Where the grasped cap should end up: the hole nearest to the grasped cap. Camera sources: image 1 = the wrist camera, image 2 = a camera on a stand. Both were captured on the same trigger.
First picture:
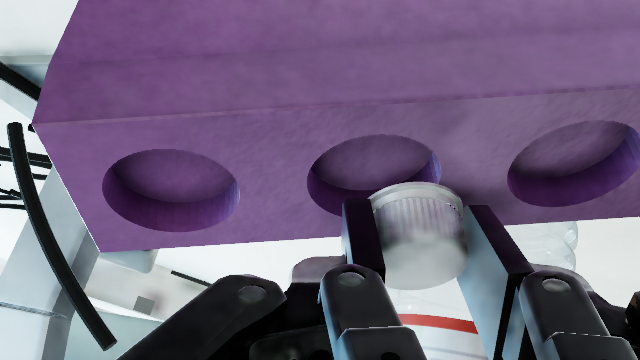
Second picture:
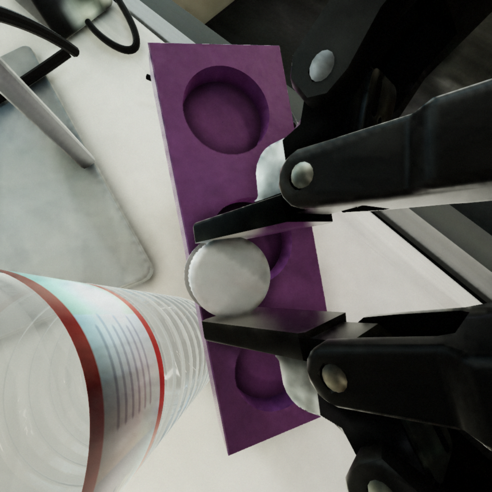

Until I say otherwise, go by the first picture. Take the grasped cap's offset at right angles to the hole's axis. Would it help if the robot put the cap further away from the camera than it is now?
No

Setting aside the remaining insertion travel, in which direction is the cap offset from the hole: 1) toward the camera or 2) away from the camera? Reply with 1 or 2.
2

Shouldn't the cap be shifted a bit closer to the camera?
Yes

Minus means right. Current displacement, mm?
-7.7 mm

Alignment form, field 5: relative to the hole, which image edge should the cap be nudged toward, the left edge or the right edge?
Left edge

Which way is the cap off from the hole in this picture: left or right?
right
